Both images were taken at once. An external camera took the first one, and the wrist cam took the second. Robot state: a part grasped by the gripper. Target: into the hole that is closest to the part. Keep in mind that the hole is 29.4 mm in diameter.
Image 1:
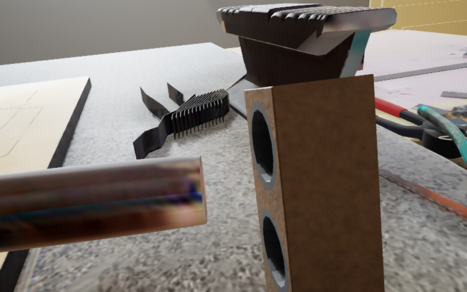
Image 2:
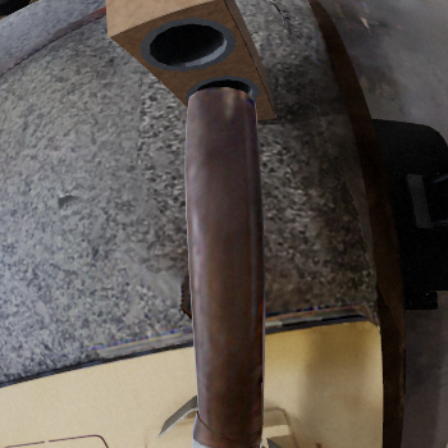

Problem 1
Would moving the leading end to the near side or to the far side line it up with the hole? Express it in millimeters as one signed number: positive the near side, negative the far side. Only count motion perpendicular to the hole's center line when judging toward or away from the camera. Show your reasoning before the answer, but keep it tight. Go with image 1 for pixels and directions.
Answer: Image 1: leading end at (204, 188), hole at (261, 145)
Image 2: leading end at (221, 102), hole at (188, 46)
Let g be the gap along the axis, d the offset away from image 1's camera, and s the offset downward in image 1
s ≈ 12.9 mm
In image 1 it looks 23.5 mm out along the axis: 0.97 g + 0.25 d - 0.01 s = 23.5
In image 2 it looks 8.8 mm across the axis (right is positive): -0.87 d + 0.49 s = 8.8
Solving: g = 25.1 mm, d = -2.8 mm
Final answer: -2.8

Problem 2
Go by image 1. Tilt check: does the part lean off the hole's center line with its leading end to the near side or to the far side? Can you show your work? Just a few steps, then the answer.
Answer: If it were straight, the part would be seen about 86° from end-on
It's seen about 92° from end-on
Its tail end leans 92 - 86 = 6° to the far side, so its leading end points to the near side
Final answer: Near side

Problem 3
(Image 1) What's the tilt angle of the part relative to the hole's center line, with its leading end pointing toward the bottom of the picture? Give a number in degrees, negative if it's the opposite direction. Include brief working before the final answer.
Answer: Leading end at (204, 188)
50 mm back along its center line: (68, 203)
If it were straight, that would be at (63, 213)
The difference has a component of 8.0 px toward the top of the picture
At about 2.81 px/mm, that's 8.0 / 2.81 = 2.8 mm
Its tail end leans asin(2.8 / 50) = 3° that way, so its leading end points toward the bottom of the picture
Final answer: 3
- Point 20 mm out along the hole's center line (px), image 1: (212, 153)
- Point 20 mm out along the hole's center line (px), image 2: (194, 82)
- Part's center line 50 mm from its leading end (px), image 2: (224, 216)
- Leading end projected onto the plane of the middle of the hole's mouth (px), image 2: (212, 57)
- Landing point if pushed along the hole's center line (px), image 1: (268, 177)

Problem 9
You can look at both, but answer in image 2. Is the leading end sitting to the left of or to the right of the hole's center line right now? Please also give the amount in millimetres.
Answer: Right, 8.5 mm

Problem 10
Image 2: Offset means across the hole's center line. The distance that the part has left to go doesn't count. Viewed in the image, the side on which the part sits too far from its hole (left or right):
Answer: Right
